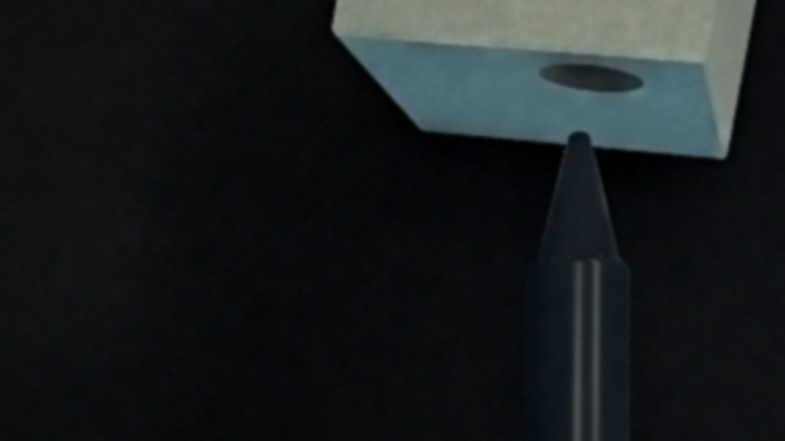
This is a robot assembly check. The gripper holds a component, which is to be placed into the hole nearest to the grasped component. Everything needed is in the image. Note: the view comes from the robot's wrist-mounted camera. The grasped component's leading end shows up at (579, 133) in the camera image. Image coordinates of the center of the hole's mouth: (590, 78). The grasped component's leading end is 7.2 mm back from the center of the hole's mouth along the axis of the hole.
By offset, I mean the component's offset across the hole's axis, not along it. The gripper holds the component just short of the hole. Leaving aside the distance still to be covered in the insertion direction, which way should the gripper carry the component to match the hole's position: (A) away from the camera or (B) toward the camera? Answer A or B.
A

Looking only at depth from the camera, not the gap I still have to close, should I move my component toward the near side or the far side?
Toward the far side.

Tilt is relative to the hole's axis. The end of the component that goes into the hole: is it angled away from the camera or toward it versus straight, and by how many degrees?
Away from the camera, 8°

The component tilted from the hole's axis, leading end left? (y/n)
yes

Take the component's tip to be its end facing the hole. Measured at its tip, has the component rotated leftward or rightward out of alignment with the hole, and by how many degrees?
Leftward, 9°

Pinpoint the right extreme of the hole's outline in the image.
(643, 84)

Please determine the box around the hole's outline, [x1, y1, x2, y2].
[538, 63, 643, 92]

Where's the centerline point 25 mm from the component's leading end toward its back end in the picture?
(577, 374)

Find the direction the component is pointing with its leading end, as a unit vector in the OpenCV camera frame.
[0.04, -0.99, 0.12]

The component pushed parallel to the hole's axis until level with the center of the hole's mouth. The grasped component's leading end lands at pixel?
(591, 63)
